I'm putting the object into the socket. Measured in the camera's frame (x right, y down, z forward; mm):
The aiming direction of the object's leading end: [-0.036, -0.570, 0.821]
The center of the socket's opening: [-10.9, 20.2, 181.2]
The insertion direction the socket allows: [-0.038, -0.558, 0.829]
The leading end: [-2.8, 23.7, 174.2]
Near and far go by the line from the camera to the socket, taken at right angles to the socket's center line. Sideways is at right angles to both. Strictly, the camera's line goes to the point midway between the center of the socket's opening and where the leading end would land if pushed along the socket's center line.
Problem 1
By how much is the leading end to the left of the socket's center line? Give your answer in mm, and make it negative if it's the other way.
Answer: -8
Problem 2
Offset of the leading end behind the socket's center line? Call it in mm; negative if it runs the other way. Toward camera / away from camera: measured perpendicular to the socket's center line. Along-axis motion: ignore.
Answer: -1
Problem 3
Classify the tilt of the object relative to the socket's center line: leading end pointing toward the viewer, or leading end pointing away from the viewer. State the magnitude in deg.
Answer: Toward, 1°
